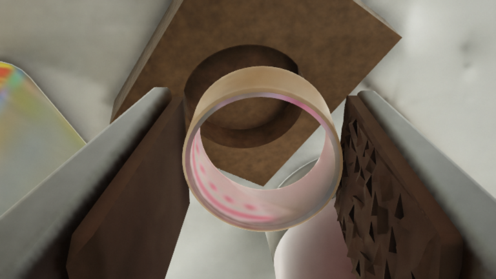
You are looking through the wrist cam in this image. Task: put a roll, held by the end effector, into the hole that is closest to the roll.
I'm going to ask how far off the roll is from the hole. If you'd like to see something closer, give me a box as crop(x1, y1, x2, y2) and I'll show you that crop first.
crop(160, 9, 430, 279)
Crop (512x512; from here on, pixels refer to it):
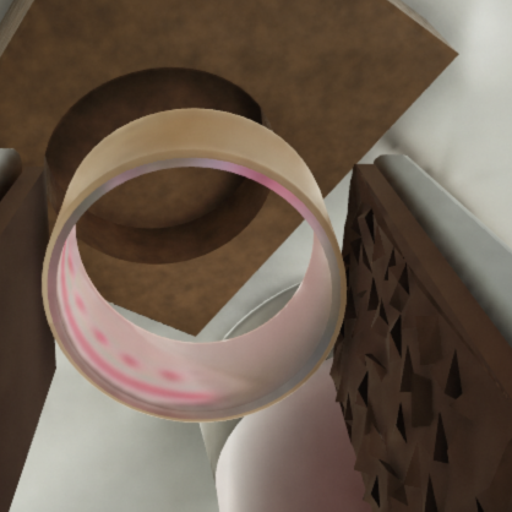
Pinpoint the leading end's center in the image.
(192, 239)
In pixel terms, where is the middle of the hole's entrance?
(161, 176)
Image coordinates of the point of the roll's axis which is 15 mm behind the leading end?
(190, 295)
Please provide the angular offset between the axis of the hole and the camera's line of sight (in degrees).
35°
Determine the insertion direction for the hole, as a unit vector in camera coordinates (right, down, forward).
[-0.14, -0.63, 0.76]
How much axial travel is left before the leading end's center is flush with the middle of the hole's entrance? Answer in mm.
29.6 mm
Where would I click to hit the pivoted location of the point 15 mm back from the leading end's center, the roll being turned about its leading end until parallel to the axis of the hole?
(215, 328)
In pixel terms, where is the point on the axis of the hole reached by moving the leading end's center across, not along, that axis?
(191, 304)
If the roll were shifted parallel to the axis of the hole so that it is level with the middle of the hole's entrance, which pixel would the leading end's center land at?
(160, 115)
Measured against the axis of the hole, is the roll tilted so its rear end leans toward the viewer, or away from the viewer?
Toward
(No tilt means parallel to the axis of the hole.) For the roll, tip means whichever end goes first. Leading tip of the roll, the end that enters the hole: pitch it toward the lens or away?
Toward the lens
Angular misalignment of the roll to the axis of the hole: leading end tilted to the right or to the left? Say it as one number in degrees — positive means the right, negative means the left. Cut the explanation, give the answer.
7
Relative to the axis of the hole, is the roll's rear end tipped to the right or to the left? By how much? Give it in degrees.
Left, 7°
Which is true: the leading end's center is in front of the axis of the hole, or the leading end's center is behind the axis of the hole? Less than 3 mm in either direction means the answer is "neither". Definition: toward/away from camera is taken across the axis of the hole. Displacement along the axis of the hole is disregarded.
In front
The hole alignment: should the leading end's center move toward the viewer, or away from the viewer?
Away
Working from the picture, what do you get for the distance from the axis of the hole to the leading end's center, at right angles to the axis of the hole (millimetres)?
10.8 mm
